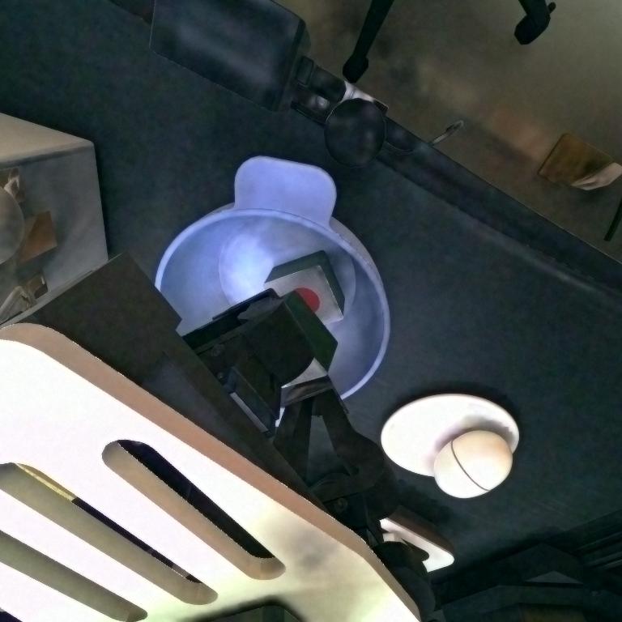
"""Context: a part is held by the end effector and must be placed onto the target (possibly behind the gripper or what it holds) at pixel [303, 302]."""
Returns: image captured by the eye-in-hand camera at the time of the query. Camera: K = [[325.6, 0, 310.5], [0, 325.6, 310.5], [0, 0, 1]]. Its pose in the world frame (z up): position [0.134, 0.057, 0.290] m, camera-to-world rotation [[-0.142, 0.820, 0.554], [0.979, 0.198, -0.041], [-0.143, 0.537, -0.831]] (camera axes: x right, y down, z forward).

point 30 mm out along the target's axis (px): (293, 333)
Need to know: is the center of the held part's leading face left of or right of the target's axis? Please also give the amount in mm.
left, 1.2 mm
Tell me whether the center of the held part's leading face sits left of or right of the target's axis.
left
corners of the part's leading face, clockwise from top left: (247, 313), (296, 288), (340, 343), (290, 360)
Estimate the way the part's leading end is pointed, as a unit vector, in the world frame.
[-0.12, 0.14, -0.98]
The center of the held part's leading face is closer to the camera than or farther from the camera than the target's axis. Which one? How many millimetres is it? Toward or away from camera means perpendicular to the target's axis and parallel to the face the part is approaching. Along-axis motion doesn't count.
farther, 4.1 mm
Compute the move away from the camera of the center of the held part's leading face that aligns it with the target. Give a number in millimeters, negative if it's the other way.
-4.1
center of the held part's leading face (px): (292, 328)
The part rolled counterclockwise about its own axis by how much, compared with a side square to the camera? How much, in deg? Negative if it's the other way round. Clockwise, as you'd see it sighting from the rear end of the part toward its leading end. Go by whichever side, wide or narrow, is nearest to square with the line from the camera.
-30
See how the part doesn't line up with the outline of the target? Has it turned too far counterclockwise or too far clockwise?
counterclockwise
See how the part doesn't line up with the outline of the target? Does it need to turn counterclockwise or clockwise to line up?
clockwise
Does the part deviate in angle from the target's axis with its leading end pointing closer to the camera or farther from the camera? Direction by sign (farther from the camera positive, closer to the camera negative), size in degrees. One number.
-8
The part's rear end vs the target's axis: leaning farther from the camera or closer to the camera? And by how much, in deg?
farther, 8 deg
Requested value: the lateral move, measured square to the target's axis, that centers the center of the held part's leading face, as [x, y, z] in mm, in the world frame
[-3.9, 1.8, 0.0]
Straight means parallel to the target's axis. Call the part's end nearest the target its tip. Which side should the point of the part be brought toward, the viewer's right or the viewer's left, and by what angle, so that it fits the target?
The viewer's left, 7°
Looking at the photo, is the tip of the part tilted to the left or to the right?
To the right.
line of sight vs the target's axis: 33 deg
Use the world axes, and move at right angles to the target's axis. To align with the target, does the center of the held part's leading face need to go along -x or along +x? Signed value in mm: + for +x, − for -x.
-3.9
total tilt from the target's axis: 11 deg
